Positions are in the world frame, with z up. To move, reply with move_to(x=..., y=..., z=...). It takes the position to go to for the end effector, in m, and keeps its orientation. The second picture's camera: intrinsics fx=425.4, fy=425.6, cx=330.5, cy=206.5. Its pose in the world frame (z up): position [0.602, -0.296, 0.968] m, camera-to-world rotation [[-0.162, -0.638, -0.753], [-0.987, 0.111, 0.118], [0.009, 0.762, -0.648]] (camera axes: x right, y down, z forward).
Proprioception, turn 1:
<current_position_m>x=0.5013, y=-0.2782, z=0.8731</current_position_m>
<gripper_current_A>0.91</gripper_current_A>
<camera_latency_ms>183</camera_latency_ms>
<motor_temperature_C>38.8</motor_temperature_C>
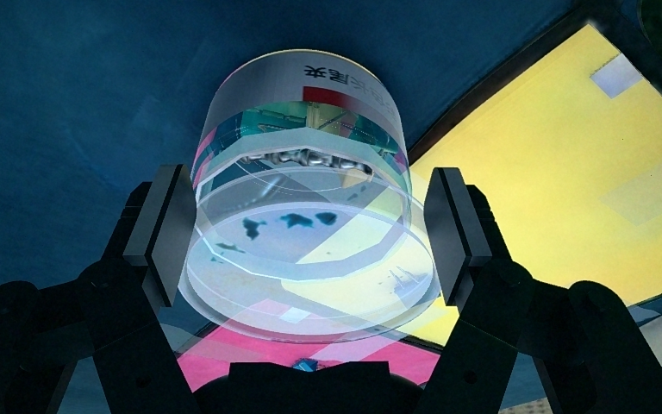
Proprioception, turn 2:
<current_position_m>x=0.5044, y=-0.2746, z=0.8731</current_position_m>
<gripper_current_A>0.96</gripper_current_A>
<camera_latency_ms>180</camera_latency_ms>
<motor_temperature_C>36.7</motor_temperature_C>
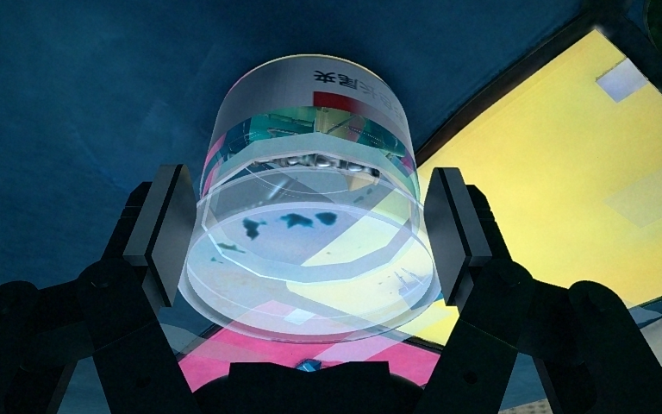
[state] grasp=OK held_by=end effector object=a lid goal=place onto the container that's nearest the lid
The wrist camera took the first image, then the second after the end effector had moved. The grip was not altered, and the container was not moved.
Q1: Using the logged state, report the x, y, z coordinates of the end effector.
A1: x=0.5044, y=-0.2746, z=0.8731

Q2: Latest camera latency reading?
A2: 180 ms

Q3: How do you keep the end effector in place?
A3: move_to(x=0.5044, y=-0.2746, z=0.8731)

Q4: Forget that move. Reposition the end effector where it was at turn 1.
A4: move_to(x=0.5013, y=-0.2782, z=0.8731)

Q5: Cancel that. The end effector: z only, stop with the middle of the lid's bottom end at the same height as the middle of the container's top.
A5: move_to(x=0.5044, y=-0.2746, z=0.8529)
